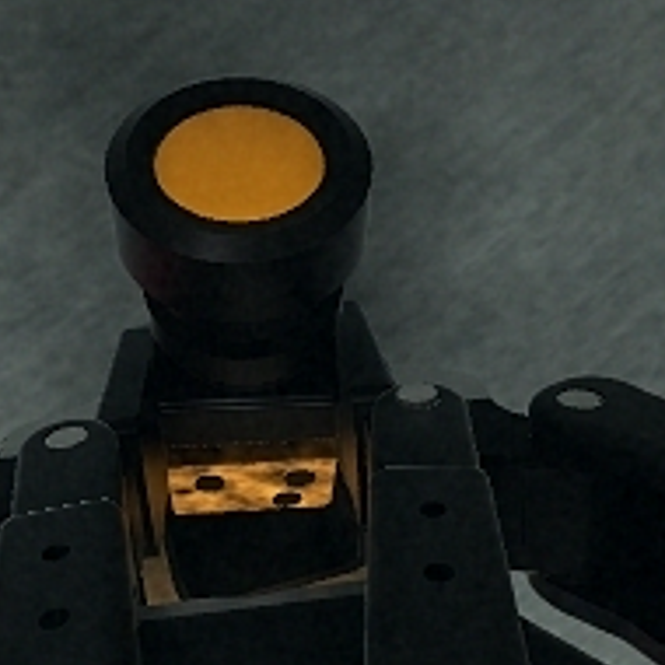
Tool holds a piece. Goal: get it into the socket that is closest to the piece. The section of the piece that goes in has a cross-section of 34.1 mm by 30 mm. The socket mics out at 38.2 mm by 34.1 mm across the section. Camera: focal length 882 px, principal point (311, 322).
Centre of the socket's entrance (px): (254, 501)
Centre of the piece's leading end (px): (249, 430)
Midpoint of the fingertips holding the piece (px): (247, 367)
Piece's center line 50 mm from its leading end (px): (243, 259)
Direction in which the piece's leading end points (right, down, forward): [-0.04, 0.59, 0.81]
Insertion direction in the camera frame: [0.00, 0.75, 0.66]
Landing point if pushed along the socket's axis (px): (252, 480)
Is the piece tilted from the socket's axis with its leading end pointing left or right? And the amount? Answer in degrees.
Left, 1°
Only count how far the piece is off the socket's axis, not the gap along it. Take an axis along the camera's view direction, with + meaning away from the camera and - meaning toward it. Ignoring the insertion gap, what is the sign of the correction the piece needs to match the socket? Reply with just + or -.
-
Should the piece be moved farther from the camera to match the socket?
No
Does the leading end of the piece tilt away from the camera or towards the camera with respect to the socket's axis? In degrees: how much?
Away, 13°
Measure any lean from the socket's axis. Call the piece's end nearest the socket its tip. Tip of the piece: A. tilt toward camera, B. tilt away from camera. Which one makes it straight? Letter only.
A
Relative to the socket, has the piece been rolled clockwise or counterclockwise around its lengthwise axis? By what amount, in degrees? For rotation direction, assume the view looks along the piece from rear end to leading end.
Clockwise, 13°
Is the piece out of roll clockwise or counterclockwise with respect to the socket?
Clockwise
